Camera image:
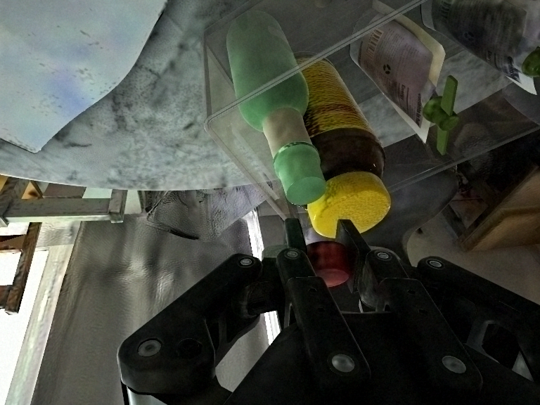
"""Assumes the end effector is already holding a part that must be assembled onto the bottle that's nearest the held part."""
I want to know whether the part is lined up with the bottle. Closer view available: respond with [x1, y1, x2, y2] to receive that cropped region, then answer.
[270, 130, 420, 280]
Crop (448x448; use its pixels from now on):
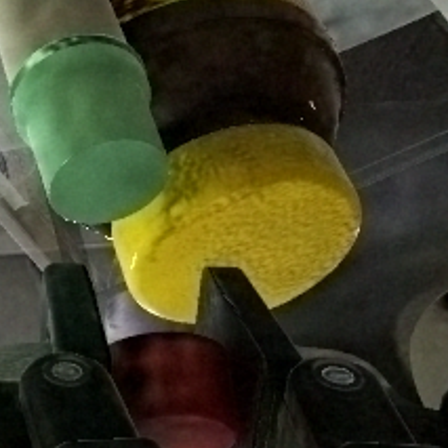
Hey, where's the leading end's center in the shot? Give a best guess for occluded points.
(154, 367)
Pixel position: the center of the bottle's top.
(109, 183)
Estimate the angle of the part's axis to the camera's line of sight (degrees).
63°
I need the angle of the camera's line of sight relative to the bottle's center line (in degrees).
51°
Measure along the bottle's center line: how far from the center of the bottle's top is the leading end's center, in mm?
29.9 mm
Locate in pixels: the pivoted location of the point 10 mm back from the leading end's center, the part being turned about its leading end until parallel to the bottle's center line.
(172, 421)
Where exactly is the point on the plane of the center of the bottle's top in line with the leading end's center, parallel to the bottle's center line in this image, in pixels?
(108, 226)
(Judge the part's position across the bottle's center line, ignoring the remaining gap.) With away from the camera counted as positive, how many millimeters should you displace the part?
-11.5 mm
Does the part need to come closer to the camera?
Yes.
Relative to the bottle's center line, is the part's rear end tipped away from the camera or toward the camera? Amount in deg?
Away, 1°
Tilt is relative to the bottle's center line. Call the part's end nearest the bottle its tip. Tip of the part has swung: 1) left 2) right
2
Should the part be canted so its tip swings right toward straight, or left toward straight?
Left
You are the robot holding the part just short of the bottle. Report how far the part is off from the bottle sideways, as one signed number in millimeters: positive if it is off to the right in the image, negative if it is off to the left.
-2.7 mm
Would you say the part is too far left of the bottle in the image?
Yes
